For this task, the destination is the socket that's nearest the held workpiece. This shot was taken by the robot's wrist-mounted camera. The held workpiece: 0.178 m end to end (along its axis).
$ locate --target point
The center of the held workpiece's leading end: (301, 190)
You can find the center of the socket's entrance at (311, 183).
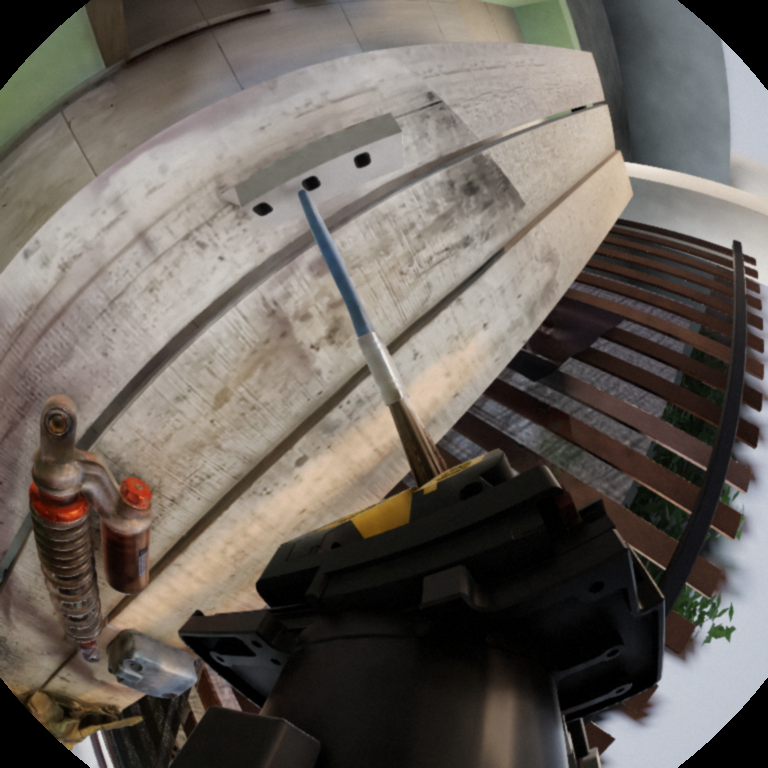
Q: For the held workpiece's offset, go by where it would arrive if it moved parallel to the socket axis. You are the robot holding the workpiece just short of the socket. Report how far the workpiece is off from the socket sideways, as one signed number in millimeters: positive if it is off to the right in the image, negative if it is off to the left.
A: -7 mm

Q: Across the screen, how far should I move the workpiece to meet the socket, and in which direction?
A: 7 mm to the right

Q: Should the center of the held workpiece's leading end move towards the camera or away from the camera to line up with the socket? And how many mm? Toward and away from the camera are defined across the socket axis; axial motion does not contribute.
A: 2 mm away

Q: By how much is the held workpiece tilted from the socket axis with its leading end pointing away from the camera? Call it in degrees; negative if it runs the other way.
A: 12

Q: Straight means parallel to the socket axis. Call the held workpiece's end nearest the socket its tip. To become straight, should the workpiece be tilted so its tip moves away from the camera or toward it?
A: It should be tilted so its tip moves toward the camera.

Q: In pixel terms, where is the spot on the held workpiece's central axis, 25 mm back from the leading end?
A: (314, 219)

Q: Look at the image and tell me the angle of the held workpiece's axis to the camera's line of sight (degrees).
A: 47

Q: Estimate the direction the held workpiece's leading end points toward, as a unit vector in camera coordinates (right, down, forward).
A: [-0.41, -0.90, 0.11]

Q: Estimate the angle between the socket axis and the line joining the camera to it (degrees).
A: 59

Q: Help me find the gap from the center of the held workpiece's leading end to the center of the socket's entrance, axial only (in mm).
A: 3

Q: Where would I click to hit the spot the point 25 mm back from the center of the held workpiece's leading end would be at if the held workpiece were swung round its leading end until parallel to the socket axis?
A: (315, 223)

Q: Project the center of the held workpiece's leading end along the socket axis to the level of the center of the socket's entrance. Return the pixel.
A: (299, 187)
